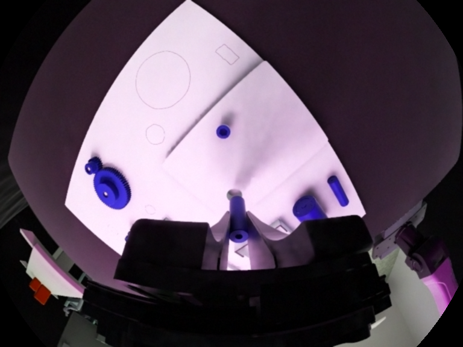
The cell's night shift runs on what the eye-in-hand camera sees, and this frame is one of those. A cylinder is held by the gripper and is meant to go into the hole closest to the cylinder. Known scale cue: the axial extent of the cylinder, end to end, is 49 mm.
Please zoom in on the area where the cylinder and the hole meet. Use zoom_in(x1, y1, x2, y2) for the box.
zoom_in(180, 150, 280, 250)
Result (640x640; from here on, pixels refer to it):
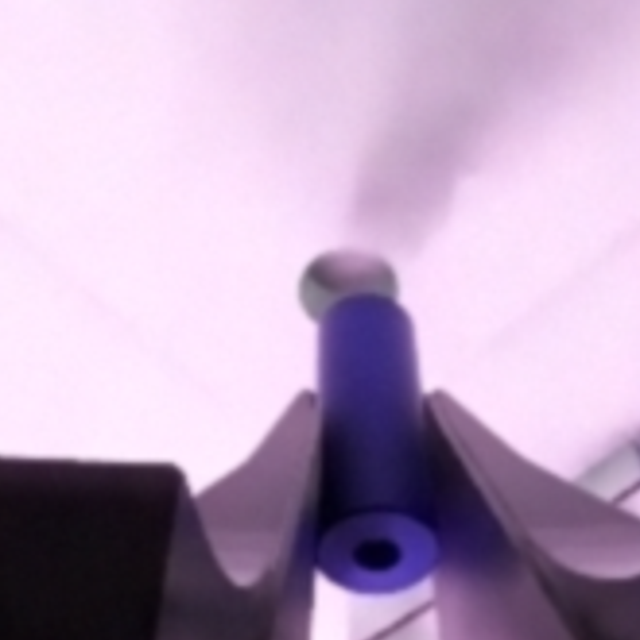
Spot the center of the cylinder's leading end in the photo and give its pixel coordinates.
[365, 334]
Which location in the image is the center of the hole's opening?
[348, 291]
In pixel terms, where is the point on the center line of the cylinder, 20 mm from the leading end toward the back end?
[370, 411]
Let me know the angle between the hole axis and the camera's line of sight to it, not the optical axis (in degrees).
31
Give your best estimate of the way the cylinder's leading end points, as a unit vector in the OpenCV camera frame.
[0.00, -0.41, 0.91]
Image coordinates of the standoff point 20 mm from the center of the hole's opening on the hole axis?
[350, 356]
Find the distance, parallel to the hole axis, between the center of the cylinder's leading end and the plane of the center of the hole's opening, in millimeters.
18.1 mm
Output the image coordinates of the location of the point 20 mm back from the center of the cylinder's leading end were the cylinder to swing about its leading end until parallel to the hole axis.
[369, 410]
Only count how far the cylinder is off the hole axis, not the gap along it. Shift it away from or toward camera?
Away
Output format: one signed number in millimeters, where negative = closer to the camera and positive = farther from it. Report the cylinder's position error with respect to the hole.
-2.9
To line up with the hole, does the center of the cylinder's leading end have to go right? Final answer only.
No
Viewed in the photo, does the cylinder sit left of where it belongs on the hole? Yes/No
No
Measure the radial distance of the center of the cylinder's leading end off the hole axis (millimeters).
3.9
